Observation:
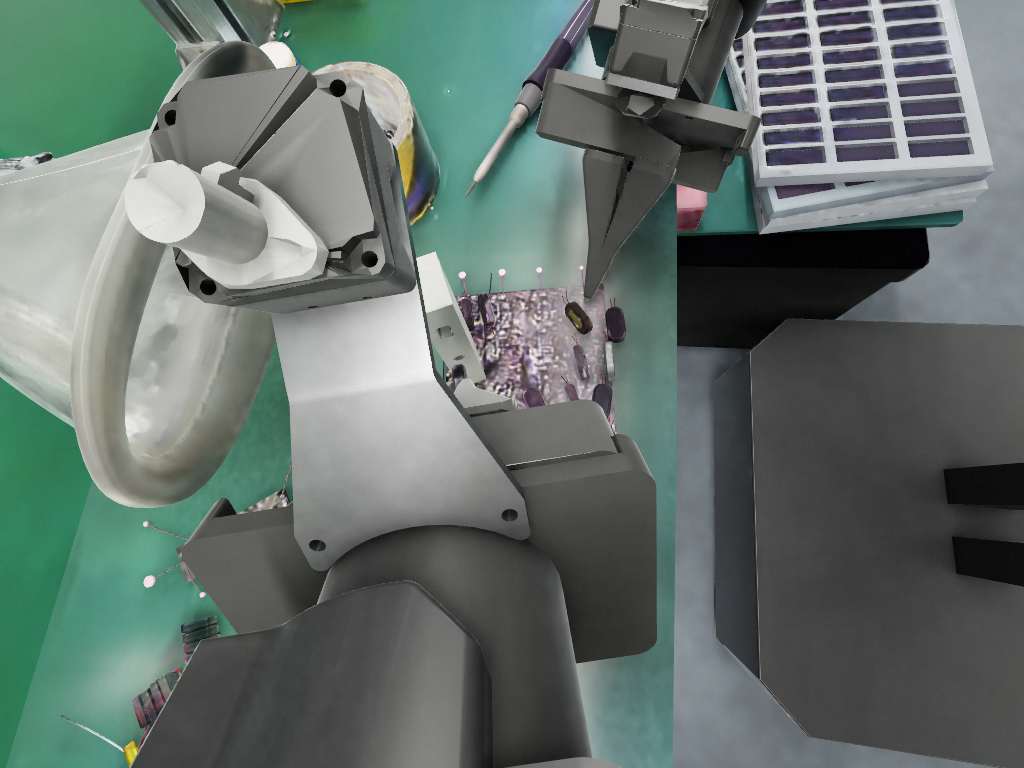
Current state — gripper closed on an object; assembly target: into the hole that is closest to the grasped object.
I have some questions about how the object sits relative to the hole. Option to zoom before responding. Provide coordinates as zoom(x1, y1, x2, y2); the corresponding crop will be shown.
zoom(390, 300, 490, 400)
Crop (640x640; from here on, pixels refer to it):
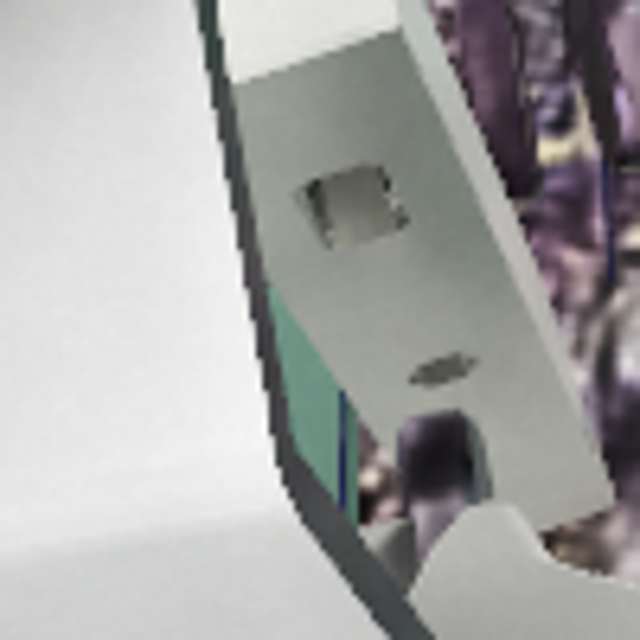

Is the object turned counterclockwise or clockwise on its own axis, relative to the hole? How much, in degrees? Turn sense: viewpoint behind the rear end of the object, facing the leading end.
0 degrees

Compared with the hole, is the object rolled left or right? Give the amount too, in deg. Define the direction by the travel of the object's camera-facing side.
0 degrees

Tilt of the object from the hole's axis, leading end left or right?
right

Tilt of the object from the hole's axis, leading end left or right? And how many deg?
right, 10 degrees

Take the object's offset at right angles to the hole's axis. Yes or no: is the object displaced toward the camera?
No

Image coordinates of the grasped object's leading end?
(438, 417)

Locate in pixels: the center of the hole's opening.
(351, 208)

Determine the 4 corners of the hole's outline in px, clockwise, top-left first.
(287, 189), (377, 158), (412, 226), (327, 255)

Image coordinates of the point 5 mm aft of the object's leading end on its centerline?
(447, 485)

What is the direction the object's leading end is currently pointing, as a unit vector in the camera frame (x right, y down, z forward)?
[-0.15, -0.95, 0.27]

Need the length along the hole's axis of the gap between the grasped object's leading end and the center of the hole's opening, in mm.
13.2 mm

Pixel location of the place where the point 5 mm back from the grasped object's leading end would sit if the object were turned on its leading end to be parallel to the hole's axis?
(459, 482)

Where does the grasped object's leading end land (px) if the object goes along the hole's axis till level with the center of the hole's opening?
(385, 249)
